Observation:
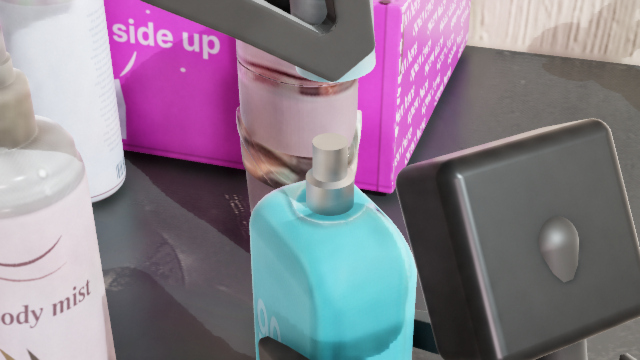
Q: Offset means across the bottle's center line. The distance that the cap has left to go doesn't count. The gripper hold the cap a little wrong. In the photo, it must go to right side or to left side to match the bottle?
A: Left side
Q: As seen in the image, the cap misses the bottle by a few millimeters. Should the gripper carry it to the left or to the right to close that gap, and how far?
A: To the left, 1.4 mm
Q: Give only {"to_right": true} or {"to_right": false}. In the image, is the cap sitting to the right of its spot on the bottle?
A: {"to_right": true}
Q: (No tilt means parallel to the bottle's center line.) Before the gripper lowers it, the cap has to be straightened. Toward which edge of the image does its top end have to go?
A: Right
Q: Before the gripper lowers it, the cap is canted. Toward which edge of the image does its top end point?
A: Left
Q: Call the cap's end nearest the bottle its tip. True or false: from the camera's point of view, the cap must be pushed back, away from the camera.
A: True
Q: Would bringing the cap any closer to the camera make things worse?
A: Yes
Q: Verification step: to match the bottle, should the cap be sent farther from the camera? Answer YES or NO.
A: YES
